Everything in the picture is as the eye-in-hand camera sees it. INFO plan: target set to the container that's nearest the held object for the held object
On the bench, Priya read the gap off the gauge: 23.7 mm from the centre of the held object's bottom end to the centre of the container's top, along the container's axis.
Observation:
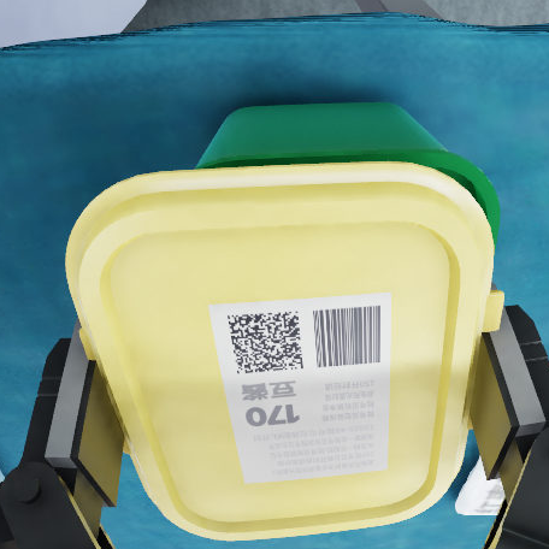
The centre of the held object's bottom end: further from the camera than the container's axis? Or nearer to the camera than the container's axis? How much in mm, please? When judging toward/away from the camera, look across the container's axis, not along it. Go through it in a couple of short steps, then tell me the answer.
Leading end at (294, 392), container at (336, 329)
Gap along the axis ≈ 23.7 mm
Pushed straight on, it lands at (290, 313)
Its miss has a component of 20.2 px nearer to the camera
Scale that way ≈ 3.06 px/mm
Offset = 20.2 / 3.06 = 6.6 mm
Answer: nearer, 6.6 mm
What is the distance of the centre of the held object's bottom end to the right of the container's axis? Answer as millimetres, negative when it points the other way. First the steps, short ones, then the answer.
Leading end at (294, 392), container at (336, 329)
Gap along the axis ≈ 23.7 mm
Pushed straight on, it lands at (290, 313)
Its miss has a component of 44.3 px to the left
Scale that way ≈ 4.25 px/mm
Offset = 44.3 / 4.25 = 10.4 mm
Answer: -10.4
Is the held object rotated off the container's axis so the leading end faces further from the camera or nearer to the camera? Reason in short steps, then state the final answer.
If it were straight, the held object would be seen about 51° from end-on
It's seen about 43° from end-on
Its back end leans 51 - 43 = 8° nearer to the camera, so its leading end points further from the camera
Answer: further
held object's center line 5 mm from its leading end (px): (295, 409)
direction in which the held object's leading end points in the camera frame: [-0.07, -0.46, 0.89]
